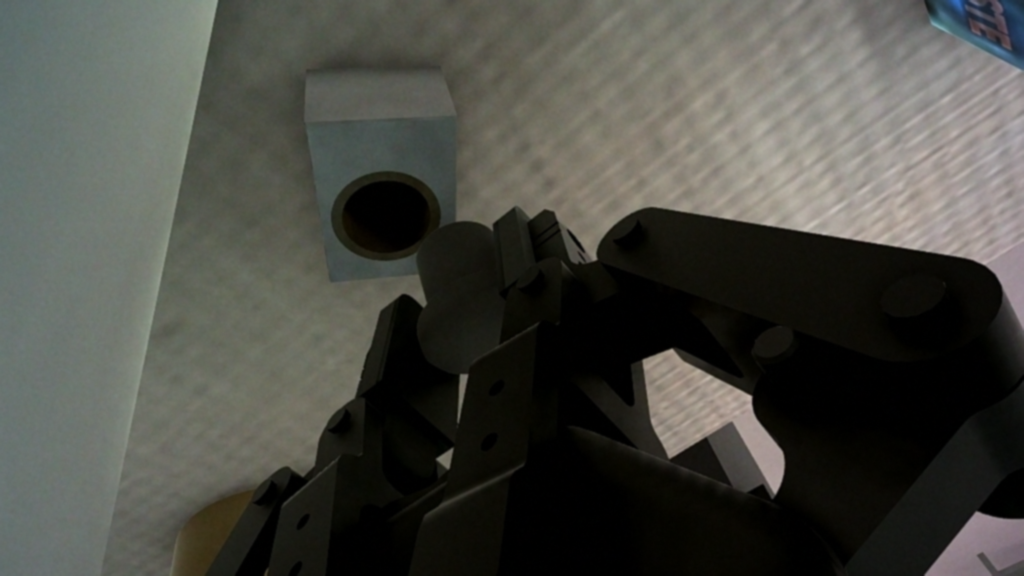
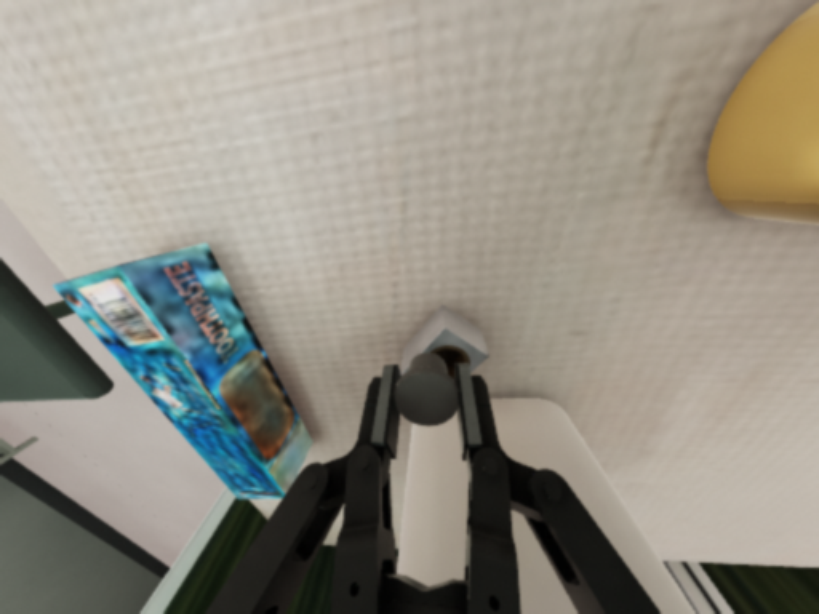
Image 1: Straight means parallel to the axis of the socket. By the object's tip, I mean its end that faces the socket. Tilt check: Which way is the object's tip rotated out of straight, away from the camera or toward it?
The tip is rotated 7° toward the camera.
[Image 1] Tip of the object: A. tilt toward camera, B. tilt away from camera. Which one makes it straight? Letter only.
B
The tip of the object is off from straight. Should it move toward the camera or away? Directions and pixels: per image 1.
away
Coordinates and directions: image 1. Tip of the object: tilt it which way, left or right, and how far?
5° to the right
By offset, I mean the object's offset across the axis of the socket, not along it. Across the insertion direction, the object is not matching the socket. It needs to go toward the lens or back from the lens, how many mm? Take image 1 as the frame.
Toward the lens, 2.4 mm.
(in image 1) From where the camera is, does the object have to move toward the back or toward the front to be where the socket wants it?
front
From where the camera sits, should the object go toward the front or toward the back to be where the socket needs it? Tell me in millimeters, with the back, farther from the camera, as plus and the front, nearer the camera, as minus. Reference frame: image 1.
-2.4 mm
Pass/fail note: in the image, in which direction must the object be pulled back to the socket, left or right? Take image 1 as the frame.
Left
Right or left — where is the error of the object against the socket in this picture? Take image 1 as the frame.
Right
